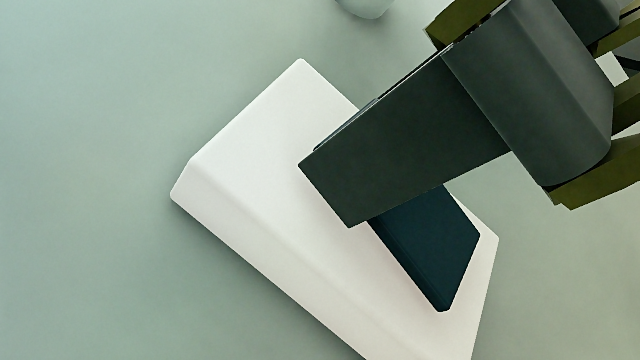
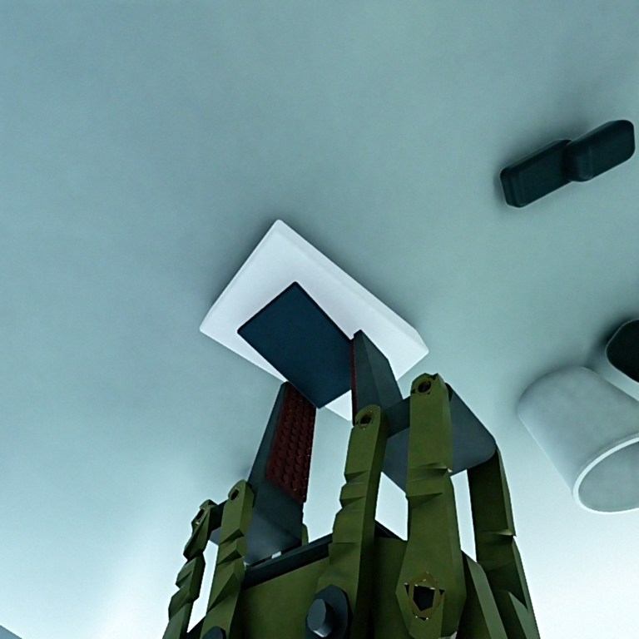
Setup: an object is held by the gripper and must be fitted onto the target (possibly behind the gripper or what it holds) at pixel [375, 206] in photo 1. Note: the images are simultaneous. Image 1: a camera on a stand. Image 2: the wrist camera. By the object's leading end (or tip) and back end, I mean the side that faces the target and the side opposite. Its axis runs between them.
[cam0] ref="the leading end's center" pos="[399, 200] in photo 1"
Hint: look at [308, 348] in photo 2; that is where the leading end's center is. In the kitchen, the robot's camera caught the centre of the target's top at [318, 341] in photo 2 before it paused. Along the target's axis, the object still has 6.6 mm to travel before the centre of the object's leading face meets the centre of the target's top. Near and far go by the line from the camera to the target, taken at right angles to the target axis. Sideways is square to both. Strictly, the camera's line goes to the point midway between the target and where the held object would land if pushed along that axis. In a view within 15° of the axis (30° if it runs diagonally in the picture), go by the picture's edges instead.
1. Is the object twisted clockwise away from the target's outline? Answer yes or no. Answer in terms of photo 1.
Yes

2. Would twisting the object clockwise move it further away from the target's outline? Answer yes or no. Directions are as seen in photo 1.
Yes

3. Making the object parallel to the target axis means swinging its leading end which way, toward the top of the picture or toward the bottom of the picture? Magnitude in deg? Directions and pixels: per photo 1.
5° down

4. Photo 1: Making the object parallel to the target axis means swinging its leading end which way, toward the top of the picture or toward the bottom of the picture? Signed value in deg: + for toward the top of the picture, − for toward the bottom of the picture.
-5

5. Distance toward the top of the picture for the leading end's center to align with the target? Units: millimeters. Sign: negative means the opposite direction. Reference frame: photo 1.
3

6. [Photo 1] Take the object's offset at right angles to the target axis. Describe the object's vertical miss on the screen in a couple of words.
Too far down

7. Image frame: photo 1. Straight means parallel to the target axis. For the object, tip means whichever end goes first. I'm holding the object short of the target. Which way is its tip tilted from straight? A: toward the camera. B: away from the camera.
A

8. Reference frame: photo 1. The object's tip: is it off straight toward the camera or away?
Toward, by 6°.

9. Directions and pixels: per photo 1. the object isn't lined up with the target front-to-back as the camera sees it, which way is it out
back, away from the camera

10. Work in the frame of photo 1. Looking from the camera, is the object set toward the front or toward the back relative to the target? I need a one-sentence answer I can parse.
It is set toward the back.
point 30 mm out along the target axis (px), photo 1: [438, 163]
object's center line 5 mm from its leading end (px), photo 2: [307, 353]
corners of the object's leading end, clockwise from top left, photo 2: [238, 327], [296, 279], [378, 368], [319, 404]
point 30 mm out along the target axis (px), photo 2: [321, 377]
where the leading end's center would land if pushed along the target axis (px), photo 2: [308, 341]
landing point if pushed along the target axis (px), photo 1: [387, 208]
